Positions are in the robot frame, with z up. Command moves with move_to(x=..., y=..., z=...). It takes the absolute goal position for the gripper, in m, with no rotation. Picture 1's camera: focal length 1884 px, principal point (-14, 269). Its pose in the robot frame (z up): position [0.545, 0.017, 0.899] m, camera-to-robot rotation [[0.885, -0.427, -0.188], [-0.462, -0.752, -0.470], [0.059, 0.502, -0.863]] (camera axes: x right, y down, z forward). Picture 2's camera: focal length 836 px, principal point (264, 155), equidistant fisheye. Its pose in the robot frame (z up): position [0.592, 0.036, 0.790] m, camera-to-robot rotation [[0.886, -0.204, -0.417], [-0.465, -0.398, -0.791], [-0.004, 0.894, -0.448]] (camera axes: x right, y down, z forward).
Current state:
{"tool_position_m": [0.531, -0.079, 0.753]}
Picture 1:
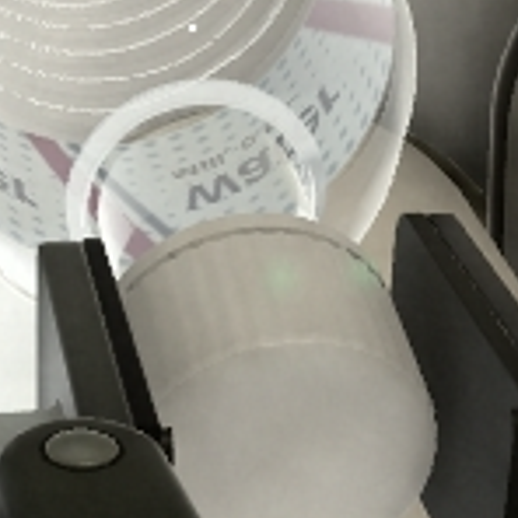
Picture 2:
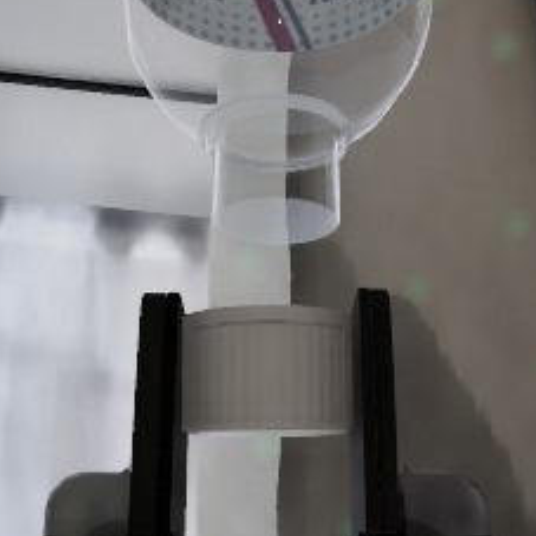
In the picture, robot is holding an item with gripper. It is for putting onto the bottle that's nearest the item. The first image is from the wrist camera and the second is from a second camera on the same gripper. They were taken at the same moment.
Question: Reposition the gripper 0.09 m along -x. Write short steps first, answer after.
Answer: Now at [0.531, -0.079, 0.753]
Move by [-0.090, 0.000, 0.000]
x: 0.531 - 0.090 = 0.441
y: -0.079 + 0.000 = -0.079
z: 0.753 + 0.000 = 0.753
So: move_to(x=0.441, y=-0.079, z=0.753)
